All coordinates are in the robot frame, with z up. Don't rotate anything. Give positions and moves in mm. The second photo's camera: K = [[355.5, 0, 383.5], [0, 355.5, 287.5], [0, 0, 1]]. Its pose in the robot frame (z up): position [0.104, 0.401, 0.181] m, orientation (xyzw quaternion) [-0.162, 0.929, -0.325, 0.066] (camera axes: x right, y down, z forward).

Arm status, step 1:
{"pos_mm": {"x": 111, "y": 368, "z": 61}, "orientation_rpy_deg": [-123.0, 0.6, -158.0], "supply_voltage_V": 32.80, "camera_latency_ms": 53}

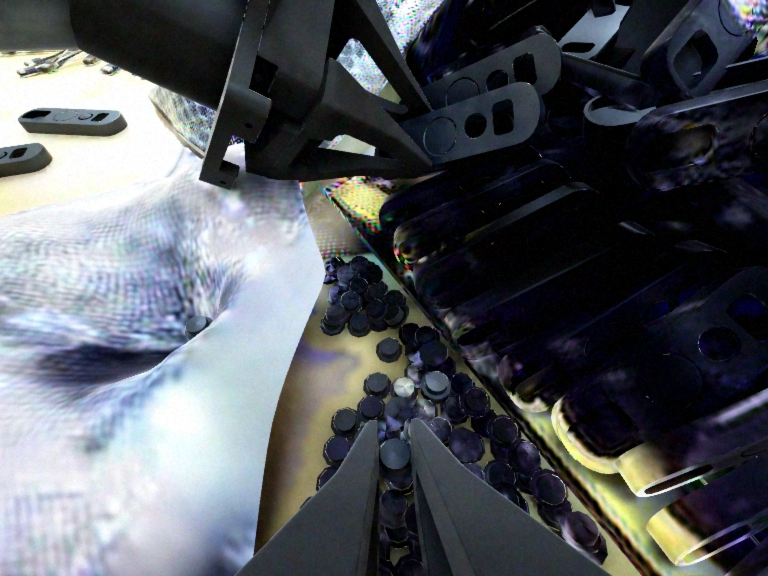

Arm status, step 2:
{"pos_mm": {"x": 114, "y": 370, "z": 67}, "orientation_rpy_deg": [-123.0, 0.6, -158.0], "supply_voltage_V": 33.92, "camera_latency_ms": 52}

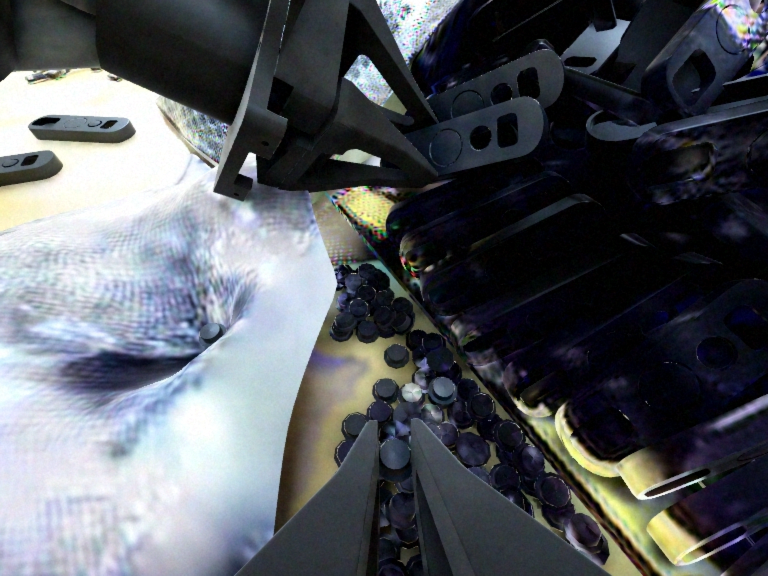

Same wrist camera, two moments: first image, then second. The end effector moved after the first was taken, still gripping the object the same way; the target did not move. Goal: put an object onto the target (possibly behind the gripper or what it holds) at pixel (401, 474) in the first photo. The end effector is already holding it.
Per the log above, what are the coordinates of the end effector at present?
{"x": 114, "y": 370, "z": 67}
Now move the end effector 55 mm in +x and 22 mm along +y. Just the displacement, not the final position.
{"x": 55, "y": 22, "z": 0}
